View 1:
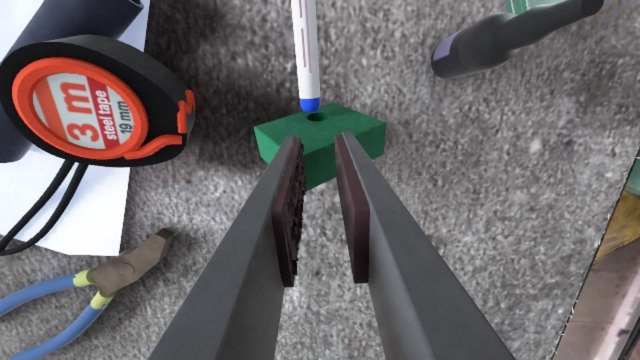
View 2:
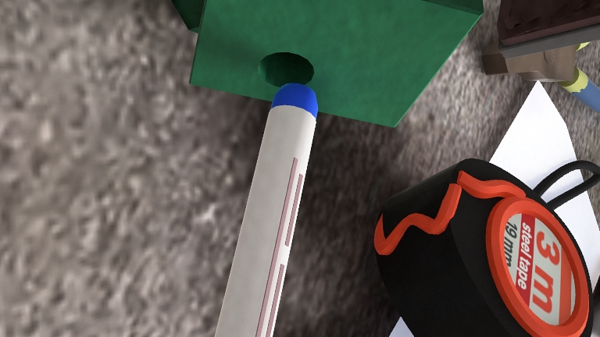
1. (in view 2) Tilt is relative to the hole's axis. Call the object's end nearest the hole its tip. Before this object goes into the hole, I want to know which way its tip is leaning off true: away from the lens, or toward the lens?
Toward the lens

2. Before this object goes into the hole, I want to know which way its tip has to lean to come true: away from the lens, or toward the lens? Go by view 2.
Away from the lens

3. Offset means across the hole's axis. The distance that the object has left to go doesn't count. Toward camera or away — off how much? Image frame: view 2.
2 mm away from the camera.

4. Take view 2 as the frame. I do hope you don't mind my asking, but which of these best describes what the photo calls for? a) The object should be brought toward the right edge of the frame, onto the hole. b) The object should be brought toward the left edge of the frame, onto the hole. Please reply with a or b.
b

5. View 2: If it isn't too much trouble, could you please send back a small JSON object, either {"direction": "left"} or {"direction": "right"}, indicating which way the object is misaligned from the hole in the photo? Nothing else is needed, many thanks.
{"direction": "right"}

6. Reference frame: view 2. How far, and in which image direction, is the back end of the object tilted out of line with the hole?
7.0° to the left
